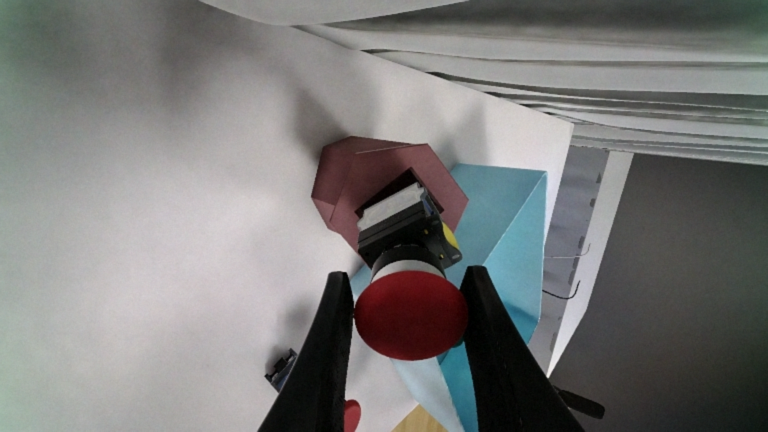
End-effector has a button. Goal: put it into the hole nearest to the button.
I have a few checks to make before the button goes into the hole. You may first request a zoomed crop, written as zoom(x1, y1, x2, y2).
zoom(280, 140, 510, 370)
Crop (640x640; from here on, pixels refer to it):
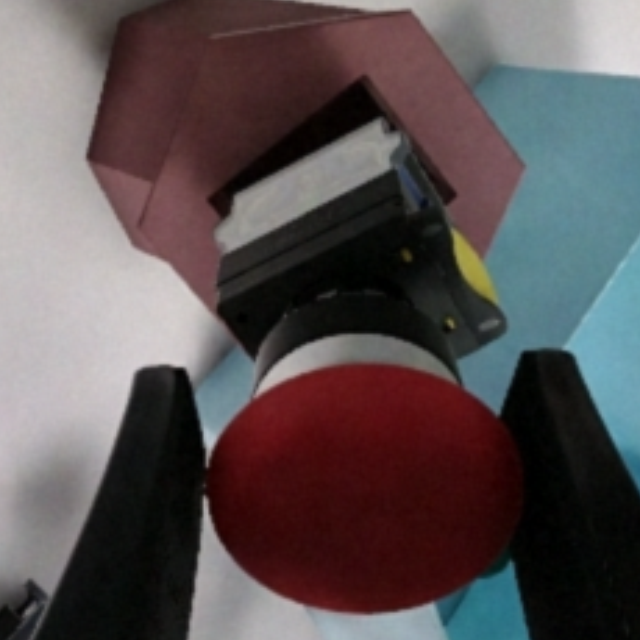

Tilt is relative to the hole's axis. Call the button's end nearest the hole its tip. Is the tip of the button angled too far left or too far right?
Too far right

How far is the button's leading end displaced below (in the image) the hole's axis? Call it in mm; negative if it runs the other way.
0

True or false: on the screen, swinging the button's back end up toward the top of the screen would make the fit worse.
False

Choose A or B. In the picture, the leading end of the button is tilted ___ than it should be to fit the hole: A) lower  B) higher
B

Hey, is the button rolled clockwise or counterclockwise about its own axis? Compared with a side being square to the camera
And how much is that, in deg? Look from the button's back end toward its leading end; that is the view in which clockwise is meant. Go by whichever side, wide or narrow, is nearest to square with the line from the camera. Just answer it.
25.8 deg counterclockwise

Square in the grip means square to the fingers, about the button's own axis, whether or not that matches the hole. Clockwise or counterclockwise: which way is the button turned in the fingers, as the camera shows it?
counterclockwise

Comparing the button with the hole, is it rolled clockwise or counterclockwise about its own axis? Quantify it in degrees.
7.1 deg clockwise
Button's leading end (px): (342,211)
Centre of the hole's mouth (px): (333,197)
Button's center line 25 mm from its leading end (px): (347,281)
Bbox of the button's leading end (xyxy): [227, 109, 454, 302]
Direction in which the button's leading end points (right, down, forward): [0.02, -0.47, 0.88]

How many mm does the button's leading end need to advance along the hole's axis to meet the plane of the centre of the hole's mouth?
Can't tell exactly when looking along the axis: about 1 to 20 mm. A look from the side would settle it.
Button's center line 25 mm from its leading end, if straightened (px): (359,244)
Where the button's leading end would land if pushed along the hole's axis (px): (335,199)
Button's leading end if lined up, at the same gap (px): (339,210)
